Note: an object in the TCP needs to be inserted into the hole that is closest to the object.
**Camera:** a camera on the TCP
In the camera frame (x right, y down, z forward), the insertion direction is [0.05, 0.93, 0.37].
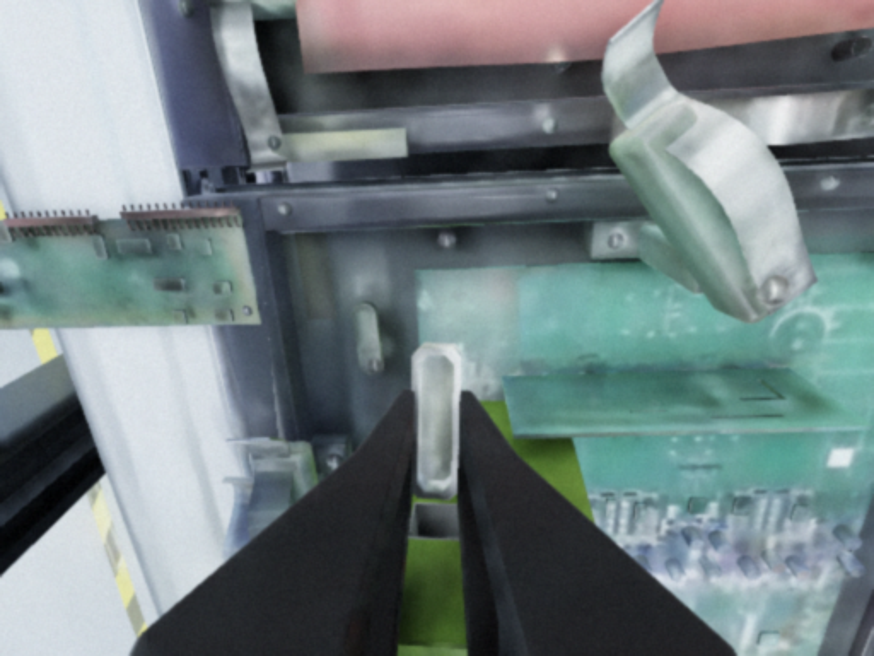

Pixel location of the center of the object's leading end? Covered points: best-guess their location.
(435, 489)

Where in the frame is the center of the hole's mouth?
(436, 520)

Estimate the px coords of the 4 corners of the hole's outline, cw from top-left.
(416, 503), (462, 505), (459, 538), (409, 536)

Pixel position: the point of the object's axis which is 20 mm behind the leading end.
(437, 409)

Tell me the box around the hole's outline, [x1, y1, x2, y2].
[409, 503, 462, 538]

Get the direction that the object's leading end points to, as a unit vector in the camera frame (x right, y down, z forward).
[-0.02, 0.99, 0.11]

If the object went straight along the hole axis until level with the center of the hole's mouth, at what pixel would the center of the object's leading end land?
(437, 528)

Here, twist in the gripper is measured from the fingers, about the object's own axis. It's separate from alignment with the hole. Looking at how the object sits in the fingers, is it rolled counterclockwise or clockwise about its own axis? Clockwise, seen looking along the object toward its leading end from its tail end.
Clockwise

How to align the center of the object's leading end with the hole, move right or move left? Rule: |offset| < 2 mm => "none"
none

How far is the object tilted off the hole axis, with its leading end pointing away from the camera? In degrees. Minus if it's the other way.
-15

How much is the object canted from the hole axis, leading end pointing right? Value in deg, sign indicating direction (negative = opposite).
-4

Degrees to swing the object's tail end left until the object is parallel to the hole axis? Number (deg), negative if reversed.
+4

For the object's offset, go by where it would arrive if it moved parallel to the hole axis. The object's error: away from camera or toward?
Toward the camera.

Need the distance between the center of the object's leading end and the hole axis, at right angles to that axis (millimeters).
2.7
